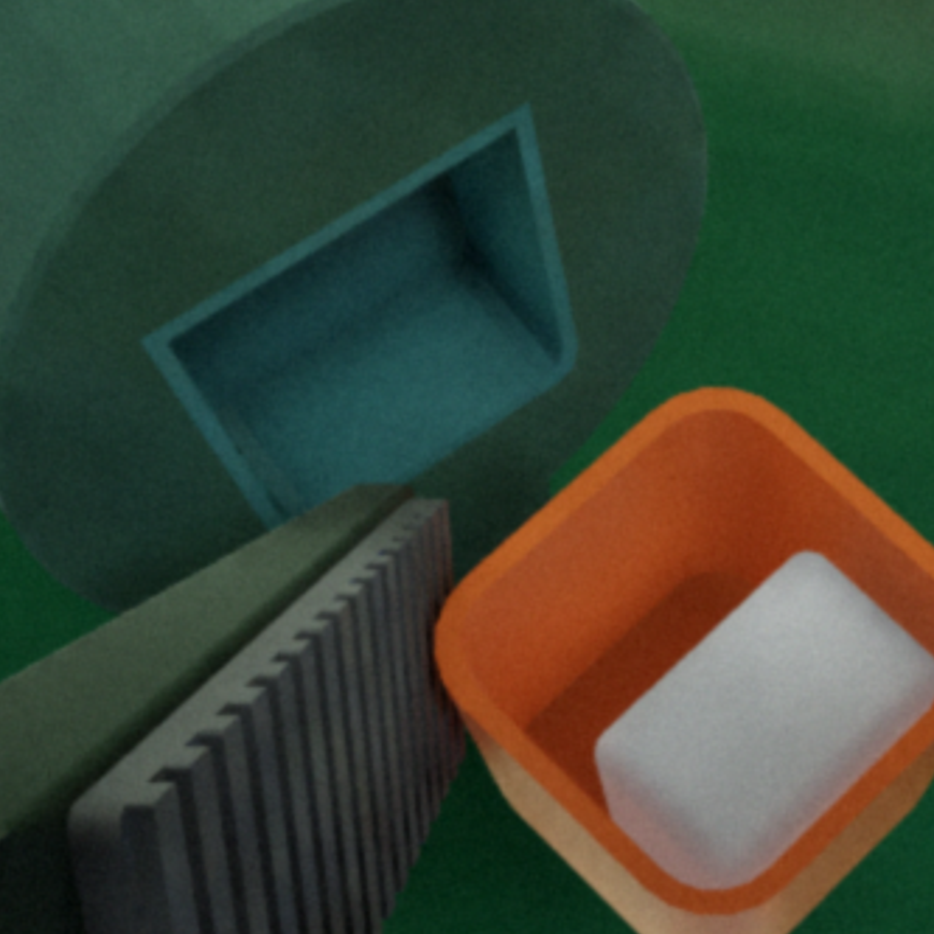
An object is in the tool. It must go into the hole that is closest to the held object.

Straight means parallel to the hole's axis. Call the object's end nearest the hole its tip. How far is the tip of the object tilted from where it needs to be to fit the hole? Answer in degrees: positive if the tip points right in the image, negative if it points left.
-7°

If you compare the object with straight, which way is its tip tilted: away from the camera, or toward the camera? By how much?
Toward the camera, 5 degrees

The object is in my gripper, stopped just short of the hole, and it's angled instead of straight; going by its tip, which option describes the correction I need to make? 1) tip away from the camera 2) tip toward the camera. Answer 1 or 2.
1

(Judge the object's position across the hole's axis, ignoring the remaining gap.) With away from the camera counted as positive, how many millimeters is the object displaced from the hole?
-3 mm

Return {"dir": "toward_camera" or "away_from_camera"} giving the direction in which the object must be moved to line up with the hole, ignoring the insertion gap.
{"dir": "away_from_camera"}

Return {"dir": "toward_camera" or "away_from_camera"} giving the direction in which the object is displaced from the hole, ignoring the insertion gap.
{"dir": "toward_camera"}
